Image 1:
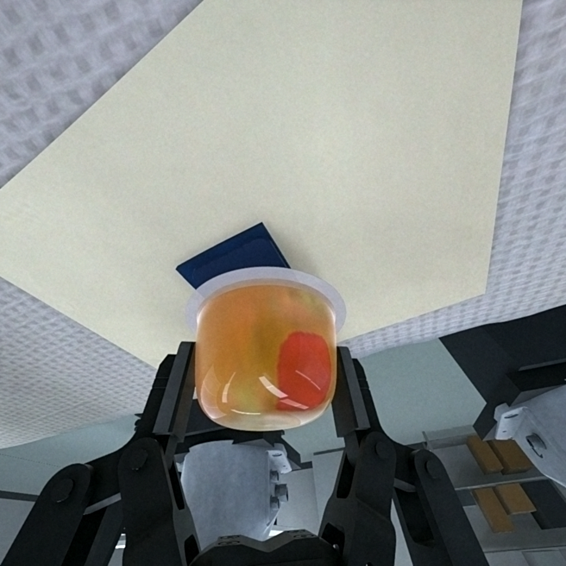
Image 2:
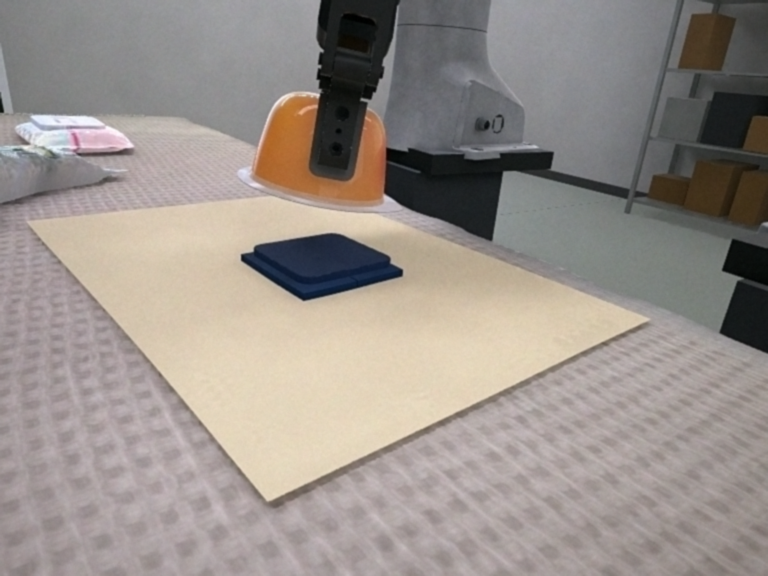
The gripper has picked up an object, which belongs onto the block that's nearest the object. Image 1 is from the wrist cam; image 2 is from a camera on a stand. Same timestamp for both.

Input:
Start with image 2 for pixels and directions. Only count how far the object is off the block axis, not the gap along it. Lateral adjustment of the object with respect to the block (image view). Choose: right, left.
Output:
Right

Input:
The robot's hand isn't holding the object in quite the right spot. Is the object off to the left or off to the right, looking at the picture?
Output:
It's off to the left.

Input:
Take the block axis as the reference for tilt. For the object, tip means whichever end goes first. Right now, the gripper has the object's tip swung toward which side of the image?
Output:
Left

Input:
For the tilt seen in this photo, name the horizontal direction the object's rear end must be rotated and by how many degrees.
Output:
Left, 8.4°

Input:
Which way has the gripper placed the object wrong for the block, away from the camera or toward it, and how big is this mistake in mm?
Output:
Away from the camera, 10.6 mm.

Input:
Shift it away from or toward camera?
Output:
Toward
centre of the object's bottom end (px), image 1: [266, 325]
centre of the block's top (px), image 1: [250, 288]
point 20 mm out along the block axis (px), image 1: [248, 309]
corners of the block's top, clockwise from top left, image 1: [186, 274], [264, 233], [307, 301], [240, 327]
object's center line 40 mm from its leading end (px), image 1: [265, 402]
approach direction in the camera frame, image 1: [-0.05, -0.62, 0.78]
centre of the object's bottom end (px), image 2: [321, 189]
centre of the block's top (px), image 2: [322, 252]
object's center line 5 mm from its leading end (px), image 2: [323, 181]
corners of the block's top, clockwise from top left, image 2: [247, 245], [335, 231], [397, 258], [304, 278]
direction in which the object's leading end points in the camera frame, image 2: [-0.22, 0.91, 0.35]
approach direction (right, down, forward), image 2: [-0.07, 0.92, 0.38]
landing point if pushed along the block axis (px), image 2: [320, 246]
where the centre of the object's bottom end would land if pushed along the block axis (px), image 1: [266, 288]

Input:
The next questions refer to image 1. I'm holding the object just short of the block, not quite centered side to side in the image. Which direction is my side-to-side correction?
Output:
Leftward.

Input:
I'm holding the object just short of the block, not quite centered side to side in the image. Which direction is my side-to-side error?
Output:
Rightward.
